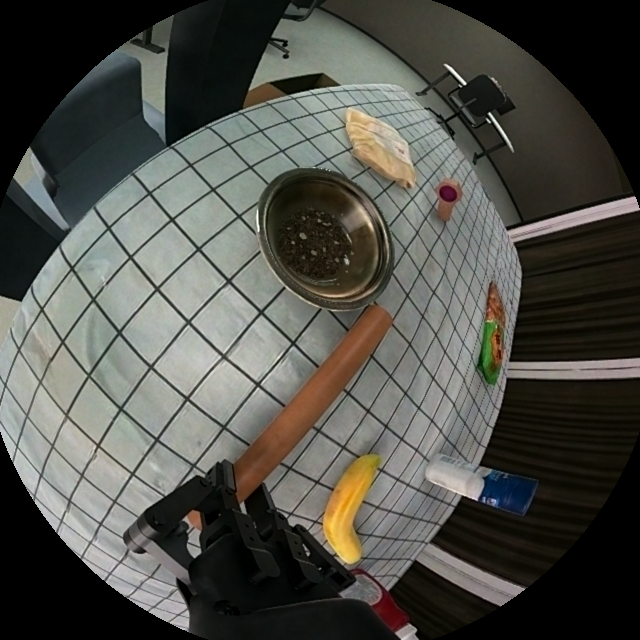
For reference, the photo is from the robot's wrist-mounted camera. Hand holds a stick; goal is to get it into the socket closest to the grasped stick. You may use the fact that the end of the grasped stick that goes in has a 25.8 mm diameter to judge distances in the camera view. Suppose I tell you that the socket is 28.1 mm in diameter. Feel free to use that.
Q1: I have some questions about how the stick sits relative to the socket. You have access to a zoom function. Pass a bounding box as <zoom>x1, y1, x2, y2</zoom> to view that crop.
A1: <zoom>260, 90, 600, 430</zoom>
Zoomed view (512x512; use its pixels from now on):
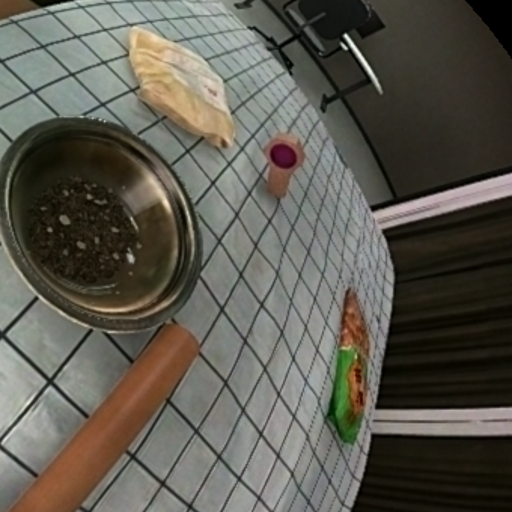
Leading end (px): x=181, y=339
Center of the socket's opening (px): x=283, y=156
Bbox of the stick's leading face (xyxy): [163, 322, 200, 354]
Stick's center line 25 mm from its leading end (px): x=157, y=370
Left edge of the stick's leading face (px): x=163, y=326
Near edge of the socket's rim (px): x=287, y=146
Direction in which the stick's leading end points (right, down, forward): [0.63, -0.70, 0.33]
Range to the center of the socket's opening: 40.0 cm
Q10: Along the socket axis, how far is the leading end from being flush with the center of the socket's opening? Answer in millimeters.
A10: Can't tell exactly from this far: roughly 237 to 278 mm. A closer look would settle it.
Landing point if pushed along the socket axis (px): x=276, y=154
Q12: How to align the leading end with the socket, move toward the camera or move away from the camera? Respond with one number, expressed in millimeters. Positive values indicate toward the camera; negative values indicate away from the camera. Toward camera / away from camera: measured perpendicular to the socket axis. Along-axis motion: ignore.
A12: 1.0
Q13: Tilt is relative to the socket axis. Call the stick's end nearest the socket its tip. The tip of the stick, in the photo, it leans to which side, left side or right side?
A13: right
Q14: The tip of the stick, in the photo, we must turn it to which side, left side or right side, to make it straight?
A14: left
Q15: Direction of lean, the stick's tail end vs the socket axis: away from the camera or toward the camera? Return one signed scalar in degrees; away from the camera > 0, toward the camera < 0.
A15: 0
